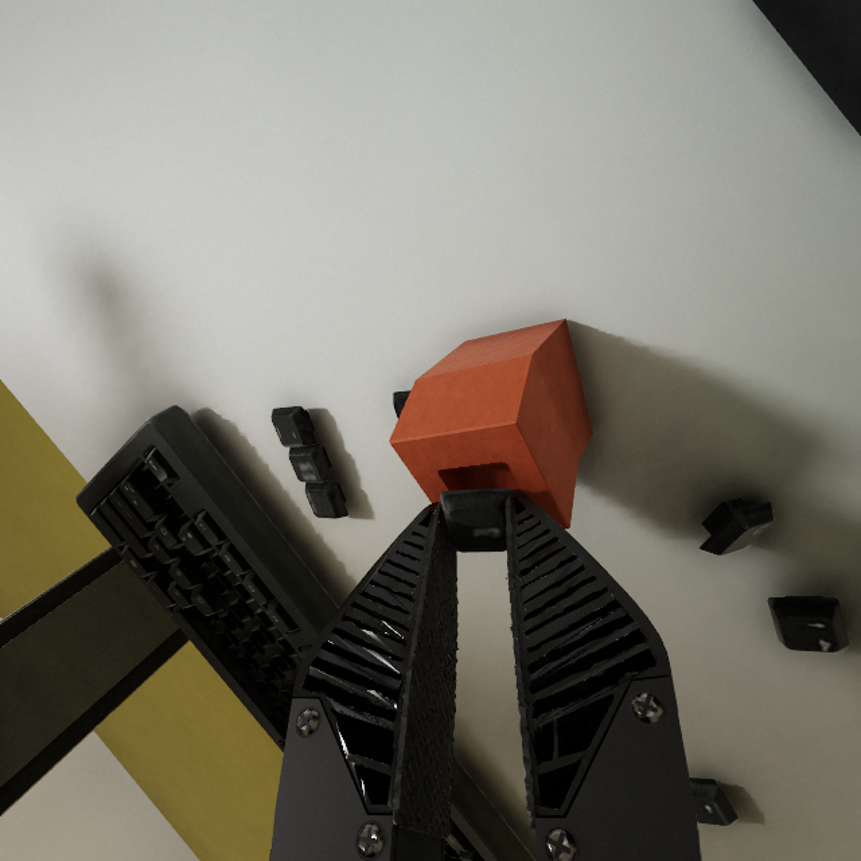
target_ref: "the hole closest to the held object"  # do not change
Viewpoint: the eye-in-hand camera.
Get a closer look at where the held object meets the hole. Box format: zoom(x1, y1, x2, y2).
zoom(390, 430, 580, 620)
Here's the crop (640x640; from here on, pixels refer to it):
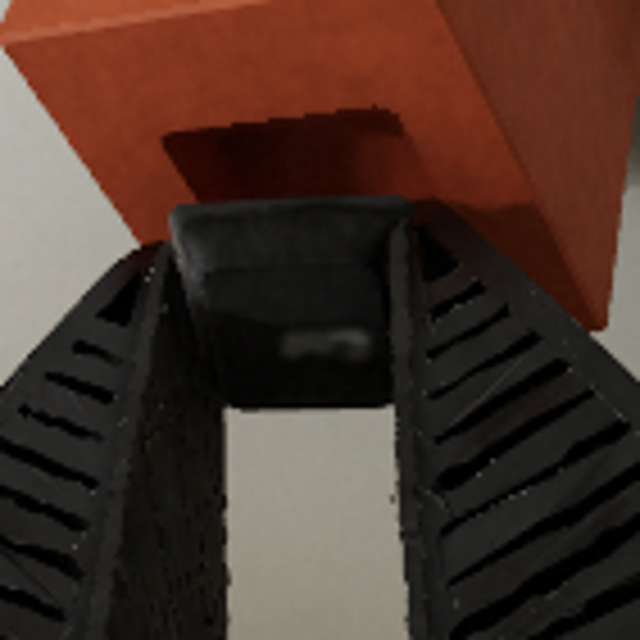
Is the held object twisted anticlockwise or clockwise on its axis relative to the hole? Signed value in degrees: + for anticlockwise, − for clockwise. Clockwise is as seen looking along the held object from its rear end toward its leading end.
-14
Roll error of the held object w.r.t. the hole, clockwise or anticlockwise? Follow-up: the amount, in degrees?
Clockwise, 14°
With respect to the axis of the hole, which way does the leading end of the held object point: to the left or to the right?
Left
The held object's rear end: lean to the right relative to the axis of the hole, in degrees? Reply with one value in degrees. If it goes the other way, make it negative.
5
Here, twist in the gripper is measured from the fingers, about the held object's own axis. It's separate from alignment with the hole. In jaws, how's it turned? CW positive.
+9°
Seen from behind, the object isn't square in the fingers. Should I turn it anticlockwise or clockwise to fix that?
anticlockwise
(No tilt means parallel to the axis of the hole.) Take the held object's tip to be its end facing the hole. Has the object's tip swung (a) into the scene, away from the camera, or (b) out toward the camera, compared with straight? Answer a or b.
a
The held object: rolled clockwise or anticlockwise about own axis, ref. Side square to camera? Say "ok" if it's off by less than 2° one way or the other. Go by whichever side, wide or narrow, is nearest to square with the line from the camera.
Anticlockwise
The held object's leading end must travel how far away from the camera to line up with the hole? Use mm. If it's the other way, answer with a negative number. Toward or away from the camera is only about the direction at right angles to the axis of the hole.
-0.5
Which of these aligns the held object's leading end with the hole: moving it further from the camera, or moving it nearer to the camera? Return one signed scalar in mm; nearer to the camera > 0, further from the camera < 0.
0.5
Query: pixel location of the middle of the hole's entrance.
(320, 205)
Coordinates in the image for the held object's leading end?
(309, 248)
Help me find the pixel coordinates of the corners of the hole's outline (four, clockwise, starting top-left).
(154, 134), (392, 104), (485, 275), (258, 292)
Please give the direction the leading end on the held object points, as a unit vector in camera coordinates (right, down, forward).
[0.16, -0.53, 0.83]
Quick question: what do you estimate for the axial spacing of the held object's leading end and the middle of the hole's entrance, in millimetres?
4.0 mm
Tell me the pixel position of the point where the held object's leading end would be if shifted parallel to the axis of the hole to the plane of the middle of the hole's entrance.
(319, 208)
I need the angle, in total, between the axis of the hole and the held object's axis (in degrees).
15°
